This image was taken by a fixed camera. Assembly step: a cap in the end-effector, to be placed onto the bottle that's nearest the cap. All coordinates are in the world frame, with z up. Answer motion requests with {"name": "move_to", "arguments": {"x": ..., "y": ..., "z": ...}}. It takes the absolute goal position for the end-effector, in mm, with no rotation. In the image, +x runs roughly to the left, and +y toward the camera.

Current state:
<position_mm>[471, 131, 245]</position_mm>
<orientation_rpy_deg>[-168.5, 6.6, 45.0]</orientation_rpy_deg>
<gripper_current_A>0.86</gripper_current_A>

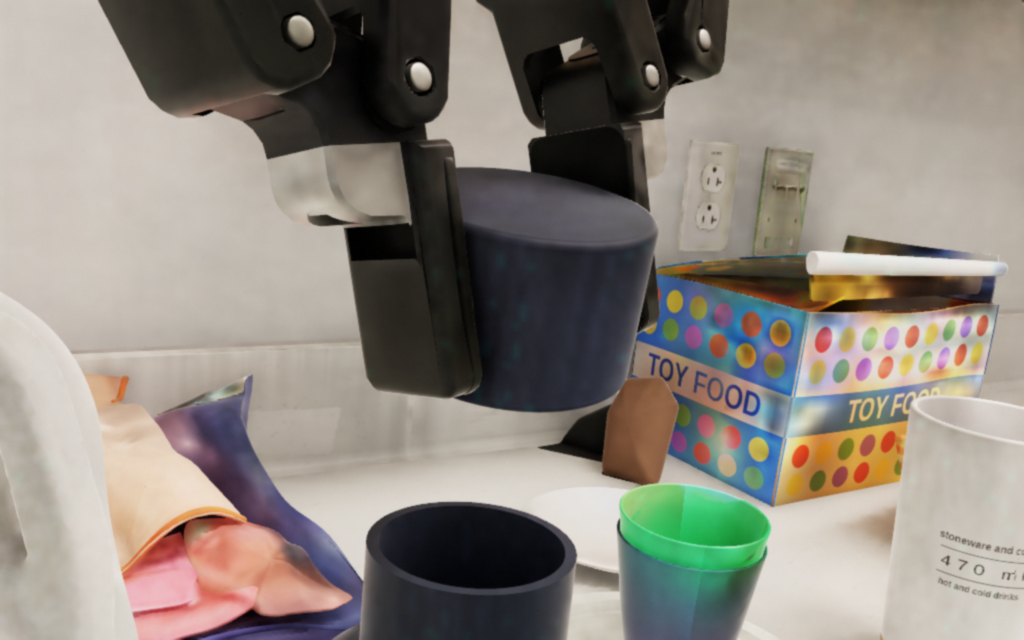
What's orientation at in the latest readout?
[-168.5, 6.6, 45.0]
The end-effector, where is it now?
[471, 131, 245]
